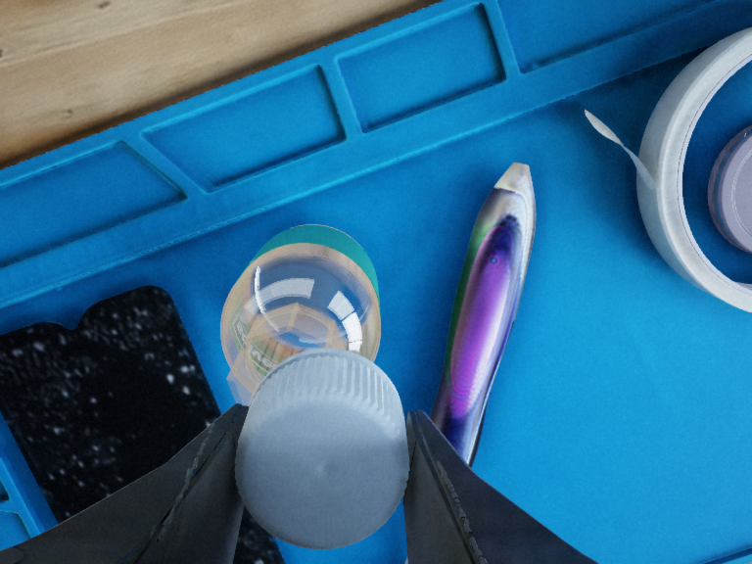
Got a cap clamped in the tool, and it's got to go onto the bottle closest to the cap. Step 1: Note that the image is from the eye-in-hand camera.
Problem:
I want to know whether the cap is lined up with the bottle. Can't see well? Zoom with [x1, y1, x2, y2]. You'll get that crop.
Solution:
[120, 214, 470, 564]
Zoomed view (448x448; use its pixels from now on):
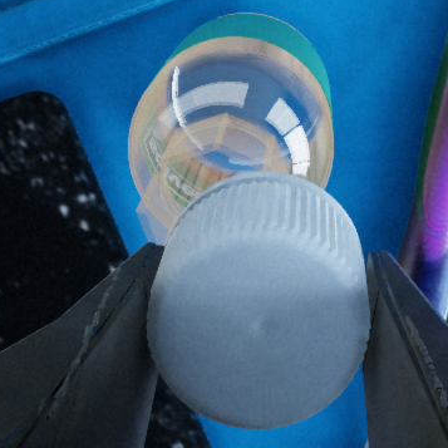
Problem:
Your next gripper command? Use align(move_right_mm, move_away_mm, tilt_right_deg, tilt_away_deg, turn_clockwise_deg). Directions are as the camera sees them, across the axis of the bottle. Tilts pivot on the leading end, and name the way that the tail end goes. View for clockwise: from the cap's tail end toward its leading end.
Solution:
align(-10.1, -1.6, 0, 0, 0)
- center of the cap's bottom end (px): [264, 264]
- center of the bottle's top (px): [212, 215]
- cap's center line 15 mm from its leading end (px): [260, 306]
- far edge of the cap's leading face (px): [246, 352]
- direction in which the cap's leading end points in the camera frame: [-0.02, -0.22, 0.98]
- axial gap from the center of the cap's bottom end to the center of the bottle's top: 12.9 mm
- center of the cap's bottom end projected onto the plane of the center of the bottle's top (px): [268, 234]
